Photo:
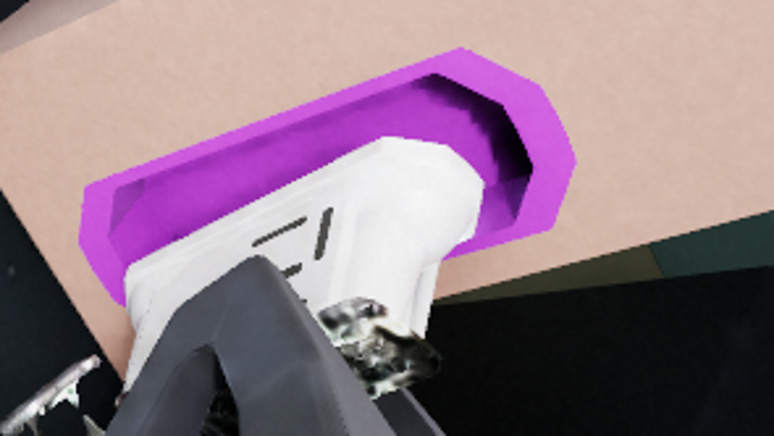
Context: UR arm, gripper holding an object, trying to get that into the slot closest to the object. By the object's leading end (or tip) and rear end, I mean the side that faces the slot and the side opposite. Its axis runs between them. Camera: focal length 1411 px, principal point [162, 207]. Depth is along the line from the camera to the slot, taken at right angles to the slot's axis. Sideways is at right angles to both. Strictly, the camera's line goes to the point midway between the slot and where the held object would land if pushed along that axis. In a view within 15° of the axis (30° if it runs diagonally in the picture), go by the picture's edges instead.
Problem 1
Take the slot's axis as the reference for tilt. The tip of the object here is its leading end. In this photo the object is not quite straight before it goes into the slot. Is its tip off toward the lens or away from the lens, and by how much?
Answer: Toward the lens, 11°
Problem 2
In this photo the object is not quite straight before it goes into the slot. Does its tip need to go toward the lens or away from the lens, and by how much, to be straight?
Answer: Away from the lens, 11°
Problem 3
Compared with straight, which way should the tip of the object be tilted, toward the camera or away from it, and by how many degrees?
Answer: Away from the camera, 11°
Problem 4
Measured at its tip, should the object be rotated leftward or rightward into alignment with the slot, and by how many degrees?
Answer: Rightward, 13°
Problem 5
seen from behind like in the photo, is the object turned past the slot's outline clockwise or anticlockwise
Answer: anticlockwise
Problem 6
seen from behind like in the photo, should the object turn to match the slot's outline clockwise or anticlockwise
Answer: clockwise
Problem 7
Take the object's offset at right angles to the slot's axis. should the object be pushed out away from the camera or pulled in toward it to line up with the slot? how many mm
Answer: pulled in toward the camera, 3.0 mm
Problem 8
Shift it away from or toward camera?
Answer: Toward
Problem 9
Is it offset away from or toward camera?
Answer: Away
